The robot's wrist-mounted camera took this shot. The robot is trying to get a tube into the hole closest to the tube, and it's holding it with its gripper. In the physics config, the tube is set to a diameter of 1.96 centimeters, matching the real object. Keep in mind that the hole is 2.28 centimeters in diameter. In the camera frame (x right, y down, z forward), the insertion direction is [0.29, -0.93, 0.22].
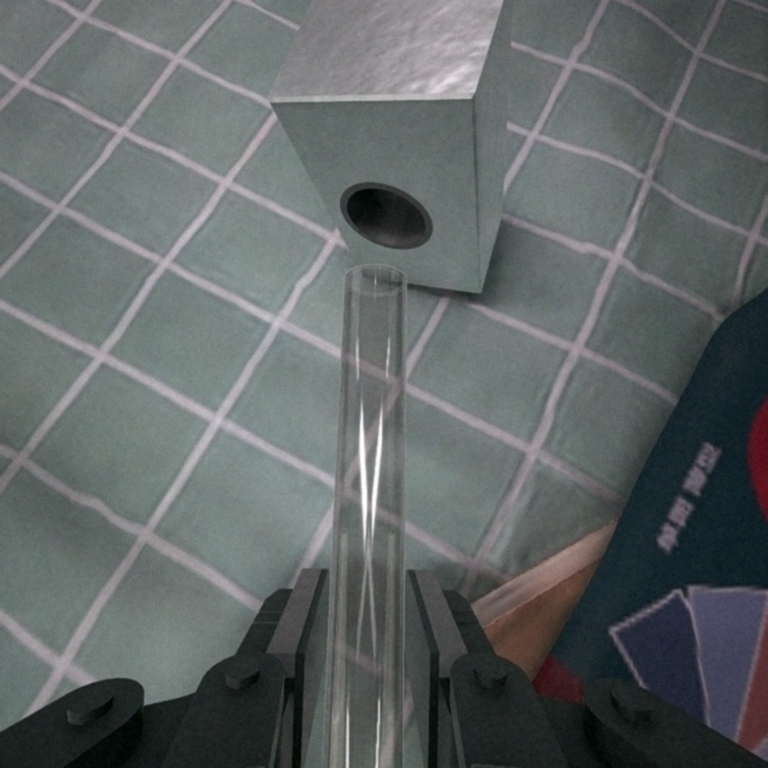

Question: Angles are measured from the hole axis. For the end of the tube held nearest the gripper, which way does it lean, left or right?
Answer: right
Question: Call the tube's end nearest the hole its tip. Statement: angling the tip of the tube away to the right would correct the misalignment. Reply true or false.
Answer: true
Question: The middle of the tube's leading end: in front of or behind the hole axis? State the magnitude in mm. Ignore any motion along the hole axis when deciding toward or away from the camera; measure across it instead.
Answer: Behind, 13 mm
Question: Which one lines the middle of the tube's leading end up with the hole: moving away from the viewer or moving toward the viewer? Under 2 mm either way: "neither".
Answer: Toward
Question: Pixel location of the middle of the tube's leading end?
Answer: (375, 279)
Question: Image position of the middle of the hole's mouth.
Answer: (385, 219)
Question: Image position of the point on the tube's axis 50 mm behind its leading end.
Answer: (371, 445)
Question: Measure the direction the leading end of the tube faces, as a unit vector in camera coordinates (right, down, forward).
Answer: [0.02, -0.97, 0.22]
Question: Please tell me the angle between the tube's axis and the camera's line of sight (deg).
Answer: 62°
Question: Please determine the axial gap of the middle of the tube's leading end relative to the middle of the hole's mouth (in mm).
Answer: 12 mm
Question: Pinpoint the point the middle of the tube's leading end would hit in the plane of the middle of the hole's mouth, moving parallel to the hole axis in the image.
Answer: (386, 246)
